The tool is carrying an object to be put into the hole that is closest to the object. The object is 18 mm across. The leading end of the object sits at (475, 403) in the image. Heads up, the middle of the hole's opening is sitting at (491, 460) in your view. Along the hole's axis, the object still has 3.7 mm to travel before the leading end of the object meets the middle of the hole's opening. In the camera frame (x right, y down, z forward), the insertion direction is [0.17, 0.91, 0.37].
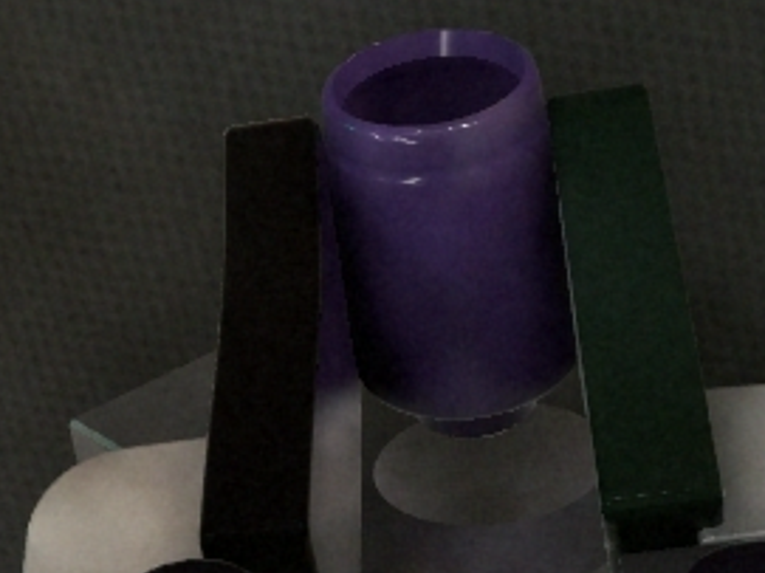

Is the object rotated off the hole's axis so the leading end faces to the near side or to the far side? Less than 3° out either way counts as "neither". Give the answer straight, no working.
far side

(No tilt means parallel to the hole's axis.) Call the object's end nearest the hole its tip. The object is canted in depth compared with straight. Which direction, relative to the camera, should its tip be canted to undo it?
Toward the camera

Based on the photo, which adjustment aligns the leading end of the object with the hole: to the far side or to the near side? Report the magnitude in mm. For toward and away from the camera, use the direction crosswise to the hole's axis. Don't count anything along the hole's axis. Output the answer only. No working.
2.8 mm to the near side

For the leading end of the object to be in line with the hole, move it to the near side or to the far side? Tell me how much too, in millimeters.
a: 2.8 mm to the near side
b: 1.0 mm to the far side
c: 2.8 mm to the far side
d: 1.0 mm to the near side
a
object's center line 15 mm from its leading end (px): (452, 246)
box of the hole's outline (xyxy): [373, 402, 611, 525]
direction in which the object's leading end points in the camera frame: [0.18, 0.84, 0.51]
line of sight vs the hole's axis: 60°
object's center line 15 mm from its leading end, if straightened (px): (452, 231)
